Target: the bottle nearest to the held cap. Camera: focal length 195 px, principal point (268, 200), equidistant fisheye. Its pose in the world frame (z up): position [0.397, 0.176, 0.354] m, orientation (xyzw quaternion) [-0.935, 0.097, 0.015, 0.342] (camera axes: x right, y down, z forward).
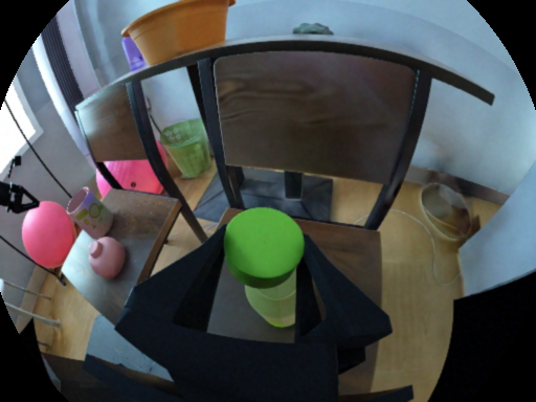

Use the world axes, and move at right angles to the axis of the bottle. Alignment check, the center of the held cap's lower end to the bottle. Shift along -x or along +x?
+x
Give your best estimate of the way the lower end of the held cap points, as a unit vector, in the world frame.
[-0.21, 0.01, -0.98]
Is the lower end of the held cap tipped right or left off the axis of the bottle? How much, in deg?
12° left
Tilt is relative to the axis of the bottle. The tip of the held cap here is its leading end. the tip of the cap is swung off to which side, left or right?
left
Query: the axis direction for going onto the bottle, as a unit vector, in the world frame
[0.00, 0.00, -1.00]
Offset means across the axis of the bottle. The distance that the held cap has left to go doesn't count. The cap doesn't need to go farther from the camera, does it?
No, it doesn't.
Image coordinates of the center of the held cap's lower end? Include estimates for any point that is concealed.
(261, 254)
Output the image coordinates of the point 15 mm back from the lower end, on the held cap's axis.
(263, 244)
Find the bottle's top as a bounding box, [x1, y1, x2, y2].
[252, 252, 300, 298]
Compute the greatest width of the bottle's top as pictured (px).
49
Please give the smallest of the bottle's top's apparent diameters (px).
45
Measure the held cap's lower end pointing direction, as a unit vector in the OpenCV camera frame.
[-0.11, 0.66, 0.75]
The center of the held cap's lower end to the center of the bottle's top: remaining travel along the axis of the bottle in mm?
Unclear from this far: roughly 36 to 54 mm. A closer look would settle it.
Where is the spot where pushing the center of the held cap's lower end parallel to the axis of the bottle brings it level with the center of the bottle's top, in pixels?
(267, 273)
